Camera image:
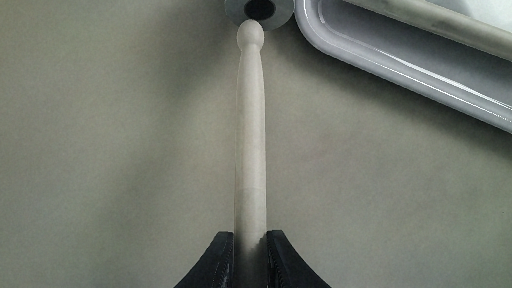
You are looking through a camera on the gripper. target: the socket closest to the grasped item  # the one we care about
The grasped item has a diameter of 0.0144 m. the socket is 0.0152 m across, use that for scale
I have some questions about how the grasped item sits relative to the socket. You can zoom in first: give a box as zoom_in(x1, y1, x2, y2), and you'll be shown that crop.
zoom_in(190, 0, 330, 140)
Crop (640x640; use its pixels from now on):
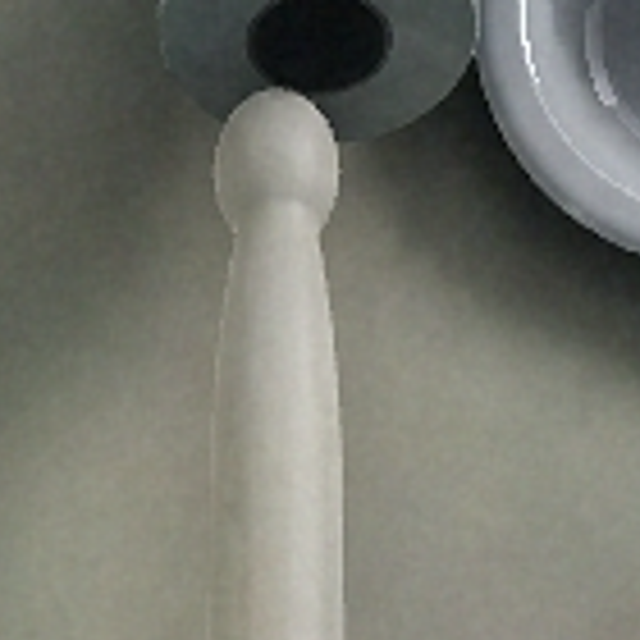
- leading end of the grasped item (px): [276, 100]
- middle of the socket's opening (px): [318, 44]
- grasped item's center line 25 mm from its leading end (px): [276, 289]
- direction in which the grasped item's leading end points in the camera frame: [0.00, -0.96, 0.27]
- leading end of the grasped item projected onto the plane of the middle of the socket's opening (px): [276, 78]
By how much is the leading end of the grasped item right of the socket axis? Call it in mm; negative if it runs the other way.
-4.9
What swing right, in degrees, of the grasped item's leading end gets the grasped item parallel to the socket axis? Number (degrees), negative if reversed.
0
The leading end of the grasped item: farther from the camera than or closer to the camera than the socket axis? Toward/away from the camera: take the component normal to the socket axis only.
farther
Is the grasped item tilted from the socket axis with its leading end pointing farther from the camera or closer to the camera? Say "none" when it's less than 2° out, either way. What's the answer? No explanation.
none
